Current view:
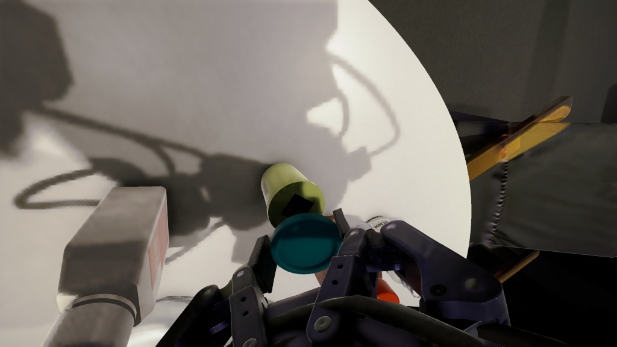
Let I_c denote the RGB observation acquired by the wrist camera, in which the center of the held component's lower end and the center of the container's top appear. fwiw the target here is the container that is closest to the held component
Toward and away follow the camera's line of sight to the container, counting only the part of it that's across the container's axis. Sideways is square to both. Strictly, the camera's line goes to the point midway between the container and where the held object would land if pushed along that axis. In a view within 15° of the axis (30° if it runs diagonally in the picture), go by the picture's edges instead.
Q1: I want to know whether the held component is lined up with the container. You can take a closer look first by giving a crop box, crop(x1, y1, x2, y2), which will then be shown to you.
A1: crop(210, 130, 370, 290)
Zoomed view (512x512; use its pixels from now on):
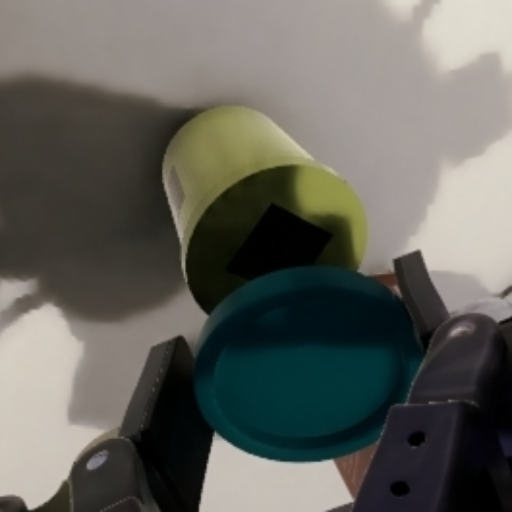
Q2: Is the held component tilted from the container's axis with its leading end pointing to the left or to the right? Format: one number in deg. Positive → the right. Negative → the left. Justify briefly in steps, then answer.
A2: Leading end at (308, 358)
10 mm back along its center line: (312, 390)
If it were straight, that would be at (324, 387)
The difference has a component of 12.3 px to the left
At about 4.75 px/mm, that's 12.3 / 4.75 = 2.6 mm
Its back end leans asin(2.6 / 10) = 15° that way, so its leading end points to the right
Answer: 15
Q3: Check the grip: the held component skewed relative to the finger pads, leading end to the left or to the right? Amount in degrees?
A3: 0 degrees
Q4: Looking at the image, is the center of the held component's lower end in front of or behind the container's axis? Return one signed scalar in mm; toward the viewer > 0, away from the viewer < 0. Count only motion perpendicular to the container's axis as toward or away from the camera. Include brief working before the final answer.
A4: Leading end at (308, 358), container at (280, 252)
Gap along the axis ≈ 19.9 mm
Pushed straight on, it lands at (279, 307)
Its miss has a component of 47.3 px away from the viewer
Scale that way ≈ 3.26 px/mm
Offset = 47.3 / 3.26 = 14.5 mm
Answer: -14.5
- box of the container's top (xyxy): [184, 164, 368, 332]
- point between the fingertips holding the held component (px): (301, 325)
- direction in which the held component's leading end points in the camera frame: [-0.10, -0.45, 0.89]
